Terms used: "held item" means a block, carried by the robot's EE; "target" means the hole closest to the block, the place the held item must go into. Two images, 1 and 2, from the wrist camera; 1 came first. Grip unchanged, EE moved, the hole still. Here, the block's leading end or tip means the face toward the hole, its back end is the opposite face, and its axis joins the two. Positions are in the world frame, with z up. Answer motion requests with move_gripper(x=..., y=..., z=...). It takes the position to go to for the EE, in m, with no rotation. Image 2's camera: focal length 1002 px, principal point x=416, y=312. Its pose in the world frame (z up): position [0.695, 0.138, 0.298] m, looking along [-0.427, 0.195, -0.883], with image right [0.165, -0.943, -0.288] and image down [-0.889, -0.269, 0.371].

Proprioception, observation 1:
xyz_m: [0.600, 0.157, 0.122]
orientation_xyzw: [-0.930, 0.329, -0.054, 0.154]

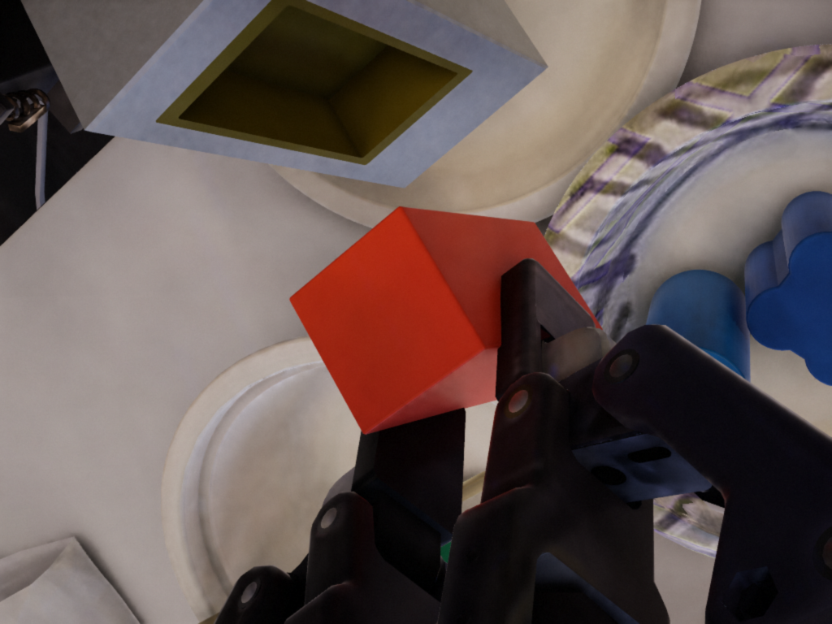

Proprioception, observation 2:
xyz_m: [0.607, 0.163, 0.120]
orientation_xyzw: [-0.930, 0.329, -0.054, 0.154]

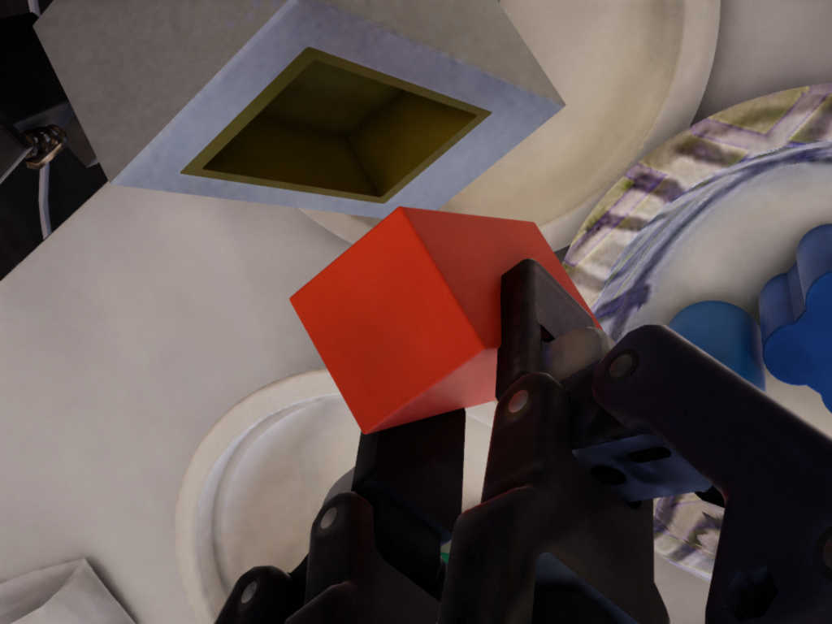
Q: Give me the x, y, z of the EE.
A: [0.607, 0.163, 0.120]

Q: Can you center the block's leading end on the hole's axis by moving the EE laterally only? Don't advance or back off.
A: move_gripper(x=0.611, y=0.163, z=0.126)

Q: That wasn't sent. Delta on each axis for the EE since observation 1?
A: [0.007, 0.006, -0.002]
